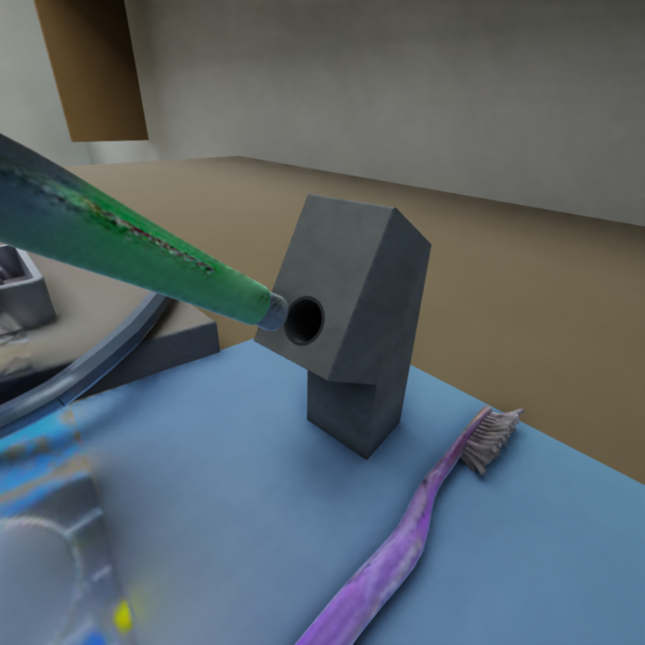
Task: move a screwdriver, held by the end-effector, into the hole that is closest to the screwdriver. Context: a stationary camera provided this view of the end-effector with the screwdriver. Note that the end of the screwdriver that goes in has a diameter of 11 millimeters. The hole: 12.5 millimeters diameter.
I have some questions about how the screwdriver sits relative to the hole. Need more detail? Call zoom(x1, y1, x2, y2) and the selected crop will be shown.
zoom(160, 160, 420, 420)
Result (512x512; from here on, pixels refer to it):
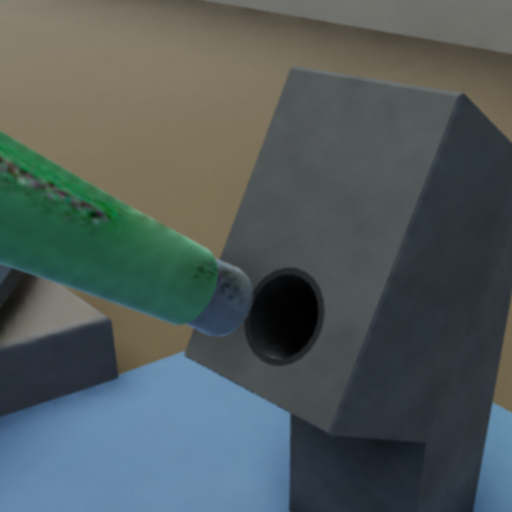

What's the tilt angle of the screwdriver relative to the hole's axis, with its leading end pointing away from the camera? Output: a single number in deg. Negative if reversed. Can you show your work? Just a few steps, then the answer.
Leading end at (231, 305)
20 mm back along its center line: (110, 251)
If it were straight, that would be at (114, 272)
The difference has a component of 11.3 px away from the camera
At about 5.66 px/mm, that's 11.3 / 5.66 = 2.0 mm
Its tail end leans asin(2.0 / 20) = 6° that way, so its leading end points toward the camera
So: -6

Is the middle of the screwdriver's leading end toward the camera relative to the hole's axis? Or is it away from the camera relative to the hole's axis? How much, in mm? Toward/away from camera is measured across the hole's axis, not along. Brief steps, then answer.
Leading end at (231, 305), hole at (282, 316)
Gap along the axis ≈ 11.4 mm
Pushed straight in, it lands at (283, 319)
Its miss has a component of 1.2 px toward the camera
Scale that way ≈ 5.33 px/mm
Offset = 1.2 / 5.33 = 0.2 mm
So: toward, 0.2 mm

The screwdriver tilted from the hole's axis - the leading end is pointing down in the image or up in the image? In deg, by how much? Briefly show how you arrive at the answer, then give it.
Leading end at (231, 305)
20 mm back along its center line: (110, 251)
If it were straight, that would be at (114, 272)
The difference has a component of 19.3 px up in the image
At about 8.83 px/mm, that's 19.3 / 8.83 = 2.2 mm
Its tail end leans asin(2.2 / 20) = 6° that way, so its leading end points down in the image
So: down, 6°

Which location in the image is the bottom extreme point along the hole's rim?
(271, 357)

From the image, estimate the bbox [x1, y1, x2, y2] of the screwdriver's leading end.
[206, 272, 258, 339]

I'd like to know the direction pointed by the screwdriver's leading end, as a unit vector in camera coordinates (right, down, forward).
[0.60, 0.29, 0.74]

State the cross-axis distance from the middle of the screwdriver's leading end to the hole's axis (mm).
0.5 mm
